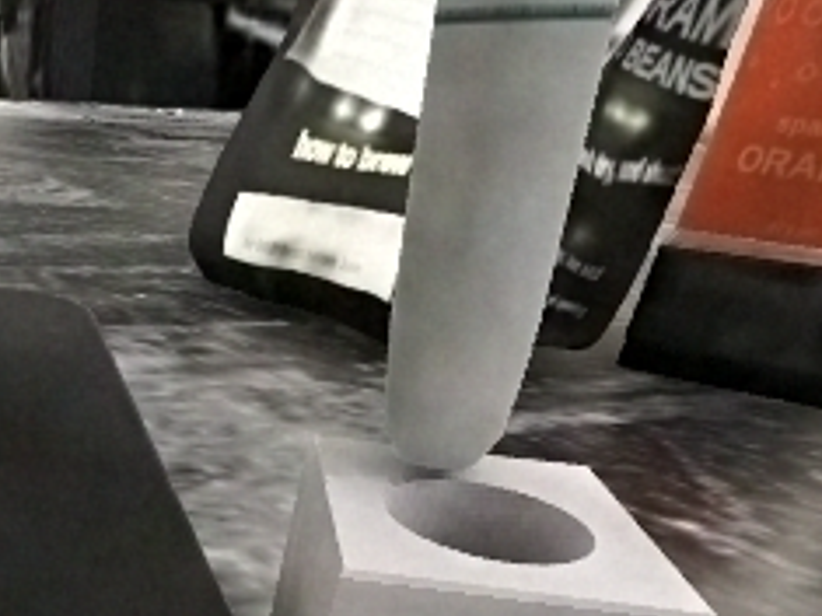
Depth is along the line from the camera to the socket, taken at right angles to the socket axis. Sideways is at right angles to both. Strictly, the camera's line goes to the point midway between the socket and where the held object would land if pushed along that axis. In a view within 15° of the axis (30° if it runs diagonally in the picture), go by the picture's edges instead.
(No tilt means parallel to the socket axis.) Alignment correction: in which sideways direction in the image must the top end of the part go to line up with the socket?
Right
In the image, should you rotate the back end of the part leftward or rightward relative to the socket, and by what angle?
Rightward, 5°
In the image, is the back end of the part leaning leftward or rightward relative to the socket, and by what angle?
Leftward, 5°
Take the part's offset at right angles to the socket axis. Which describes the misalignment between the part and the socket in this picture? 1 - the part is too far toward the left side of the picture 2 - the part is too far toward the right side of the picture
1
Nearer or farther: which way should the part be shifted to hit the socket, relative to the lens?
Nearer
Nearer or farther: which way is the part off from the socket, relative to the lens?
Farther
